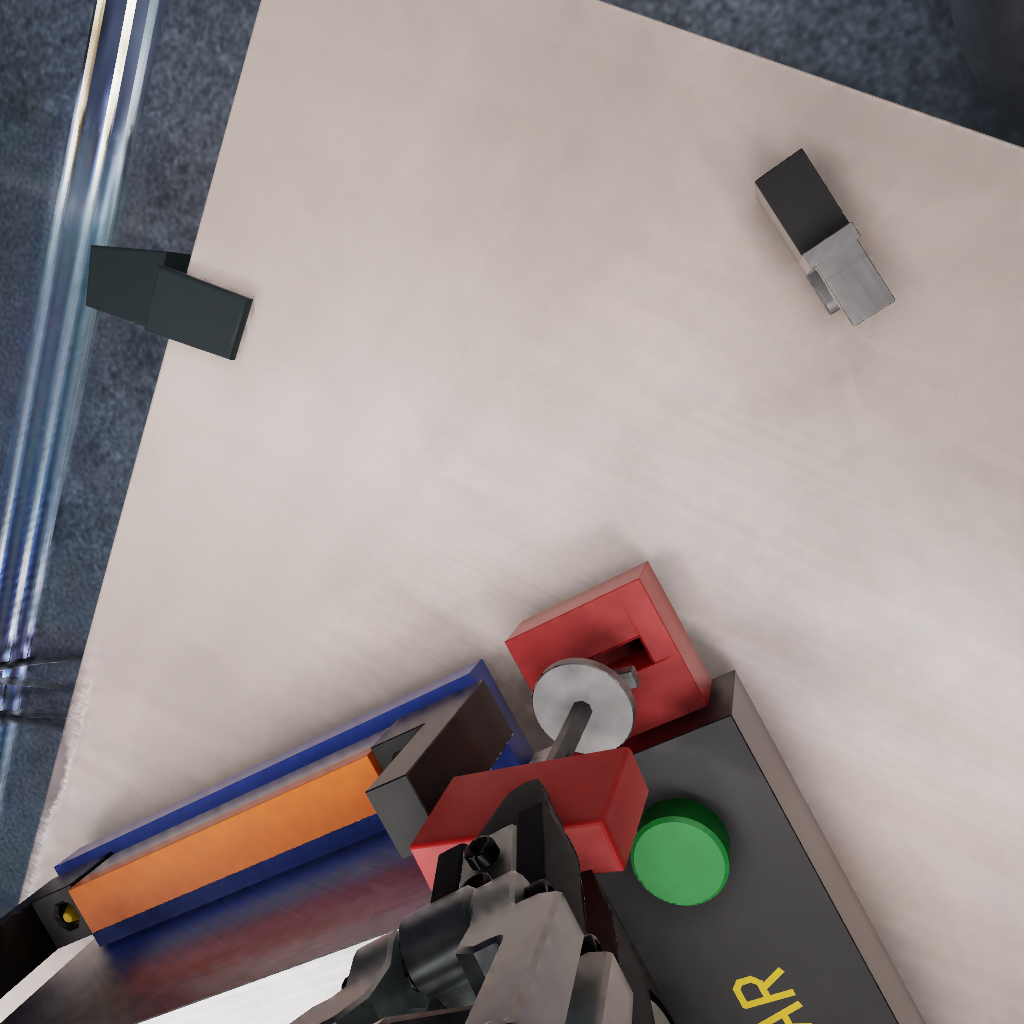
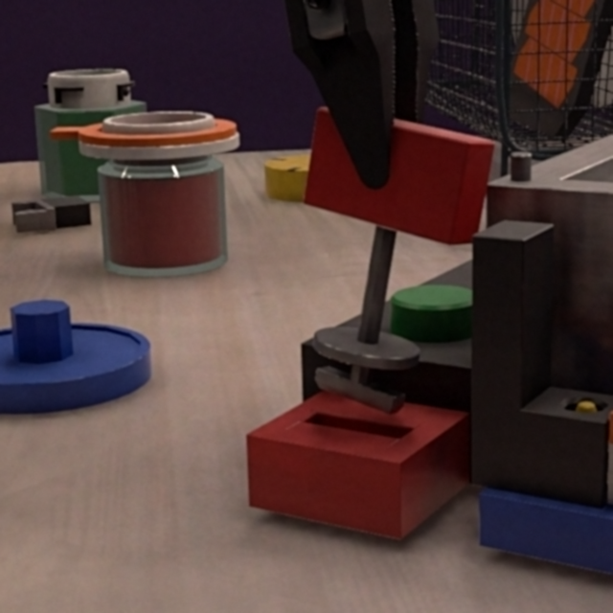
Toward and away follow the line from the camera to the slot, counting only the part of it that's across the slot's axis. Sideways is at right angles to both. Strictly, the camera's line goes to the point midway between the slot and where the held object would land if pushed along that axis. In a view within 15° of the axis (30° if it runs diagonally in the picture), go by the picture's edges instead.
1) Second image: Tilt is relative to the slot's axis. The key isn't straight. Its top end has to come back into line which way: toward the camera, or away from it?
toward

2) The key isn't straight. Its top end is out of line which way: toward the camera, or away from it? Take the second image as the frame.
away

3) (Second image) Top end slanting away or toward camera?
away

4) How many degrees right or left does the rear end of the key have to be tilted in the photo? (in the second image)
10° left.
